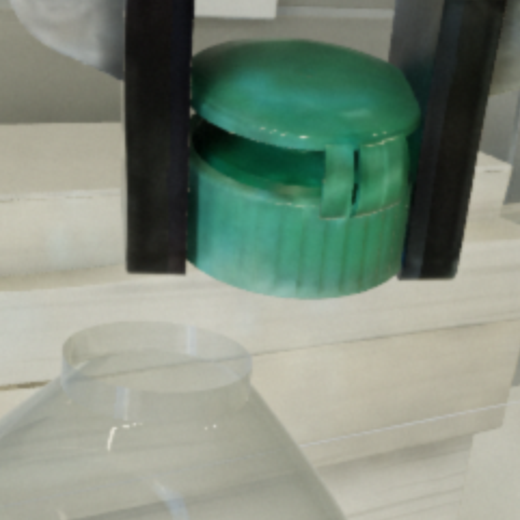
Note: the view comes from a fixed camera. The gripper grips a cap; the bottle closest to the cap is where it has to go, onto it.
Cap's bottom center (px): [291, 236]
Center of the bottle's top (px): [157, 385]
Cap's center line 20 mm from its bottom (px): [304, 88]
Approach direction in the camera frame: [-0.17, 0.91, 0.39]
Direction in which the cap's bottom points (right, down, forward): [-0.17, 0.79, 0.58]
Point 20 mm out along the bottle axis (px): [167, 234]
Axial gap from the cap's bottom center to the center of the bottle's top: 20.2 mm
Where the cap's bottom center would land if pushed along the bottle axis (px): [276, 382]
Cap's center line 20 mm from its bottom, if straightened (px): [308, 77]
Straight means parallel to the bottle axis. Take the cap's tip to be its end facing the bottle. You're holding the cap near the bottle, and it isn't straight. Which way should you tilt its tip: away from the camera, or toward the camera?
toward
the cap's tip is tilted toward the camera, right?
no
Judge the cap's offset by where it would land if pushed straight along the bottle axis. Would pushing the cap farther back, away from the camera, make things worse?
Yes
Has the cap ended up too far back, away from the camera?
Yes
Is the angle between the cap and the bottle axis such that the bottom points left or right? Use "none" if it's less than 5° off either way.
none
